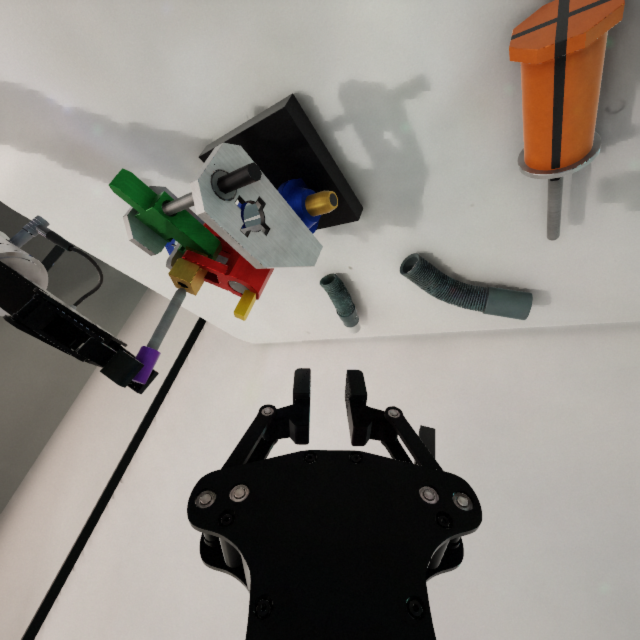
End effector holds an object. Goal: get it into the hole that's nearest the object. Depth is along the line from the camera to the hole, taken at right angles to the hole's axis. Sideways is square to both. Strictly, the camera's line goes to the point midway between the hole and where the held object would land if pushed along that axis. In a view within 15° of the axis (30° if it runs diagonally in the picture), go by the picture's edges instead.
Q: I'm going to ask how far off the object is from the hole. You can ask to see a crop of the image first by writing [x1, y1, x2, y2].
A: [130, 260, 230, 360]
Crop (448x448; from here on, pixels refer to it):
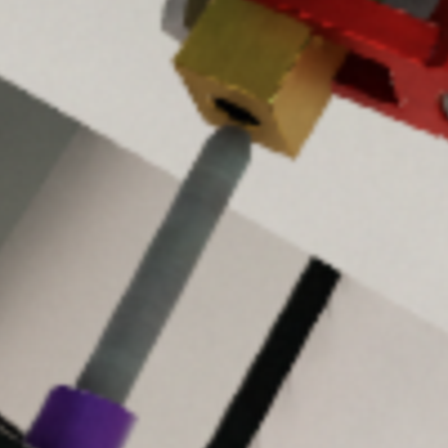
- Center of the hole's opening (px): [235, 113]
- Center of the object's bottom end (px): [238, 131]
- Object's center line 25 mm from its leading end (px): [173, 254]
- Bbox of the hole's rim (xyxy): [210, 98, 259, 127]
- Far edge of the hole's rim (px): [231, 119]
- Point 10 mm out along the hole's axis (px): [206, 160]
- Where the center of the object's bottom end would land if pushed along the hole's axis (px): [246, 117]
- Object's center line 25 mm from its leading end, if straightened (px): [165, 252]
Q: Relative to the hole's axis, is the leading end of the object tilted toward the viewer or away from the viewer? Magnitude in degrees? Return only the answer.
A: Away, 2°
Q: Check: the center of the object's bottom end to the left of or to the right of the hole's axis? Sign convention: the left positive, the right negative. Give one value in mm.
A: -1.9
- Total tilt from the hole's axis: 4°
